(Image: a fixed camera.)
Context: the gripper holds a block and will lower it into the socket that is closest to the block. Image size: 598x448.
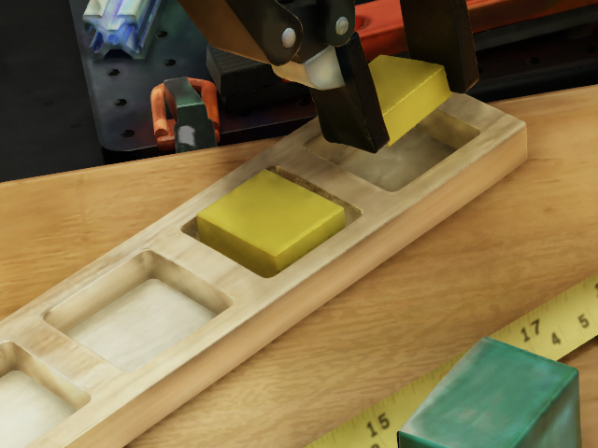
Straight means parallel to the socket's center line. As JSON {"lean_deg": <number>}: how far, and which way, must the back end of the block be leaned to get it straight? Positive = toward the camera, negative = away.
{"lean_deg": 7}
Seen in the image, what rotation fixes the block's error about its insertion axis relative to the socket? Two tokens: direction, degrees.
clockwise 6
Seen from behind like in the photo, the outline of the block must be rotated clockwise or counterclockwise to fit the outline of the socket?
clockwise
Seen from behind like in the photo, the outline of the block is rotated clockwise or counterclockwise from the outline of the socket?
counterclockwise
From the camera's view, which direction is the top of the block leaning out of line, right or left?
Left
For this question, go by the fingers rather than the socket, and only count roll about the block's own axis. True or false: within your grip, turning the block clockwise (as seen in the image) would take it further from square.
False
